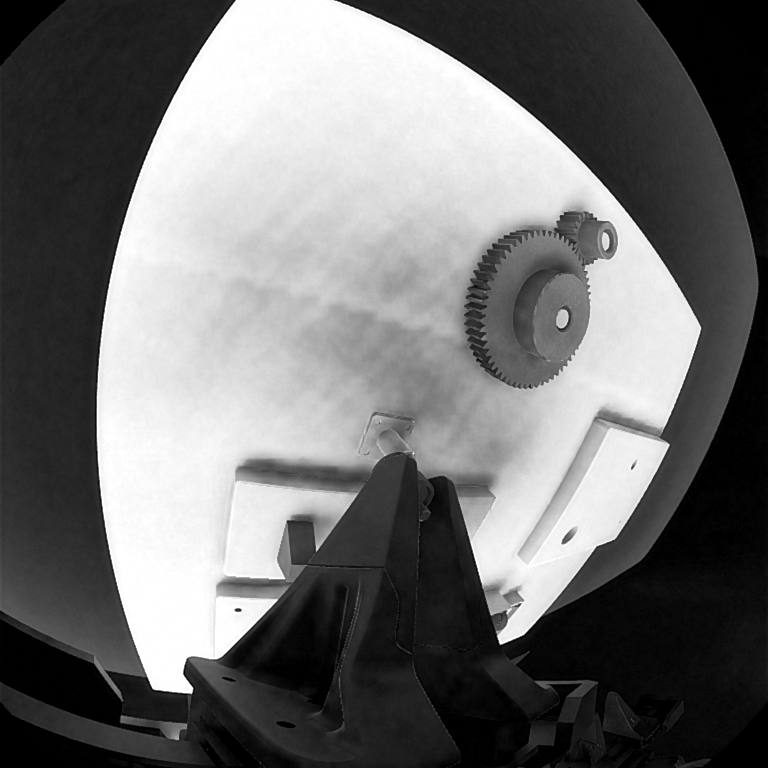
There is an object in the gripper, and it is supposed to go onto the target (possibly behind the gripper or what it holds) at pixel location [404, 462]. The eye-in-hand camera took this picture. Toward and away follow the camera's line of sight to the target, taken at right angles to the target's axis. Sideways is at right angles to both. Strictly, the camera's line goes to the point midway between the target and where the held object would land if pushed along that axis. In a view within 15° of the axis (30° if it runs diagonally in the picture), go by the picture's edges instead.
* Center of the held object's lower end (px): (392, 471)
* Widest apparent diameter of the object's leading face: 47 px
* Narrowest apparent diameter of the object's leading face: 34 px
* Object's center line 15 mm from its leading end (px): (413, 500)
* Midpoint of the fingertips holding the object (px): (412, 468)
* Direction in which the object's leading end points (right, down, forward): [-0.36, -0.35, 0.86]
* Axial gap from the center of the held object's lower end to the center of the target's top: 3.1 mm
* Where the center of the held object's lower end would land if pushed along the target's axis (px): (389, 465)
